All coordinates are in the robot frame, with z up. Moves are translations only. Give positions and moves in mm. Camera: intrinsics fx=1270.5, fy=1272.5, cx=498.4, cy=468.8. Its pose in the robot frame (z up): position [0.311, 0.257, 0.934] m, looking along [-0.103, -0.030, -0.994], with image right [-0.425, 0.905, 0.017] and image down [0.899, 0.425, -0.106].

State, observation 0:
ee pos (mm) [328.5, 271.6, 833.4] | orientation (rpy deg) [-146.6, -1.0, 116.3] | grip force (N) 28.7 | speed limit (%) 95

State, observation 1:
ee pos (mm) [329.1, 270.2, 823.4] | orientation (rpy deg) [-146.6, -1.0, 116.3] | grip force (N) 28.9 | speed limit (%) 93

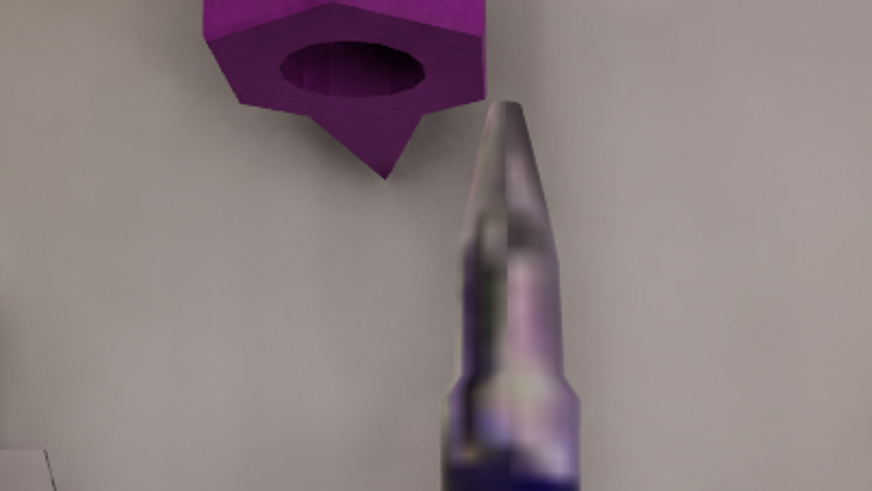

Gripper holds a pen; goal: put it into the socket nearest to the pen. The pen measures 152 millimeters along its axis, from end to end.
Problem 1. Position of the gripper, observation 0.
[328.5, 271.6, 833.4]
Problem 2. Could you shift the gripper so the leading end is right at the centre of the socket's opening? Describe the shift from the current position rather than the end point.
[1.1, -14.9, -5.5]
